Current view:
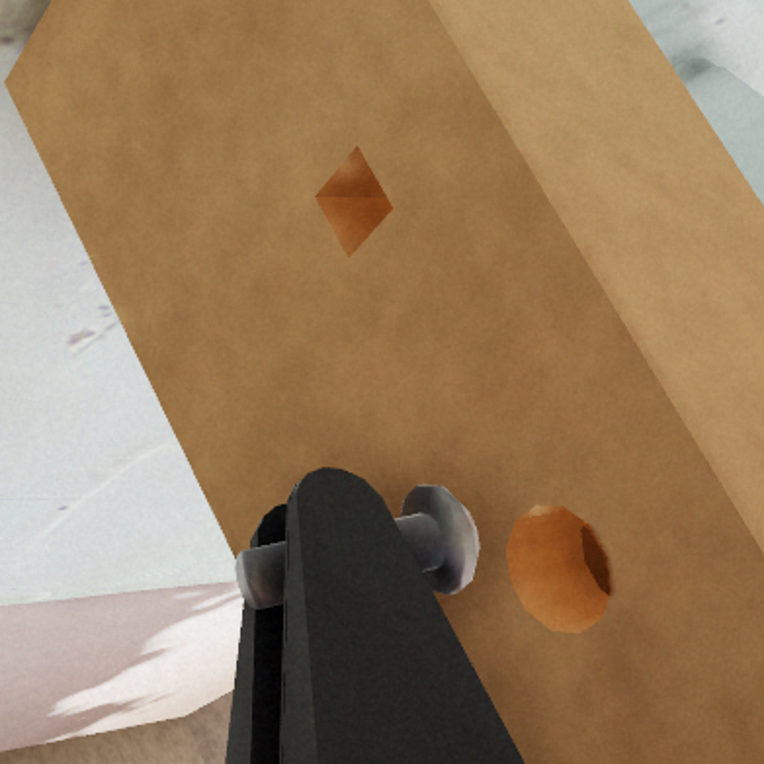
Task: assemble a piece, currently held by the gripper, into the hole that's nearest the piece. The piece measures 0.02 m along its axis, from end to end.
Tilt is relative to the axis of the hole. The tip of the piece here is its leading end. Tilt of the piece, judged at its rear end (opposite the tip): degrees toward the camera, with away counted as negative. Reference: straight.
-12°
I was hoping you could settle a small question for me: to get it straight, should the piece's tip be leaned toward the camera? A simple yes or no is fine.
No
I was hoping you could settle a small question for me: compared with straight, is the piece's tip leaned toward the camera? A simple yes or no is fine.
Yes
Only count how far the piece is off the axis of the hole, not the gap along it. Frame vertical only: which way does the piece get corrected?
Toward the bottom
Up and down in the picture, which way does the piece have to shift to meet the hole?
Down
